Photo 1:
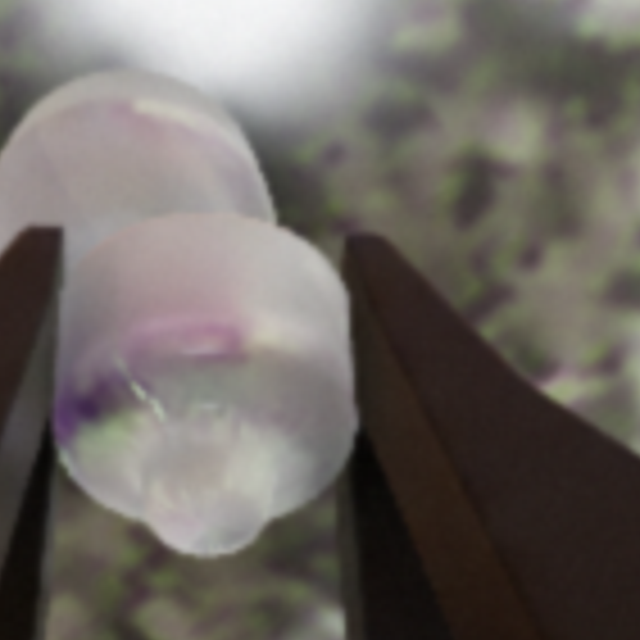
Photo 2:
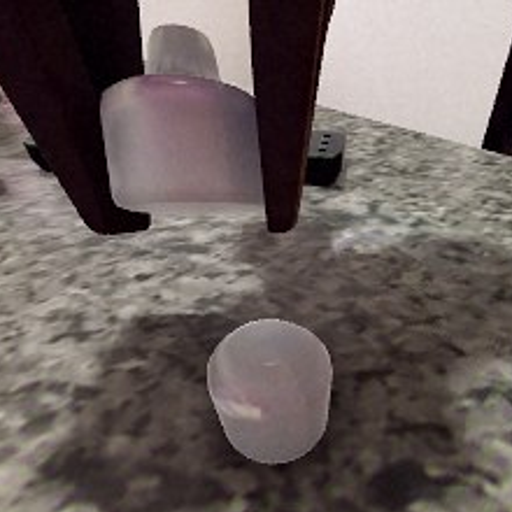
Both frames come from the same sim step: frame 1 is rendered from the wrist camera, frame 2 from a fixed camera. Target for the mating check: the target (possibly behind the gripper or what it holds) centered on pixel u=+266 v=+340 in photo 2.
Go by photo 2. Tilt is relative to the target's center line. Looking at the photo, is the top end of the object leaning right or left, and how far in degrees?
Right, 5.0°
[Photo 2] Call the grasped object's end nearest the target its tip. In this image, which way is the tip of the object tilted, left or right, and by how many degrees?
Left, 5.0 degrees
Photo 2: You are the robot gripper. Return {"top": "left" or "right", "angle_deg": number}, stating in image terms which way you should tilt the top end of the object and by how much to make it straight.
{"top": "left", "angle_deg": 5.0}
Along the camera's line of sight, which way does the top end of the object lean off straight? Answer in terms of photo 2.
Away from the camera
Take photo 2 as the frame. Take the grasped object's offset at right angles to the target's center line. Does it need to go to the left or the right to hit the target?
right
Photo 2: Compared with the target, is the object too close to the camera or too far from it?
Too close
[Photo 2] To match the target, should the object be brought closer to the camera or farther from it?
Farther
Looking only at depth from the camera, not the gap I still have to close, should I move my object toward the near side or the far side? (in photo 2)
Toward the far side.
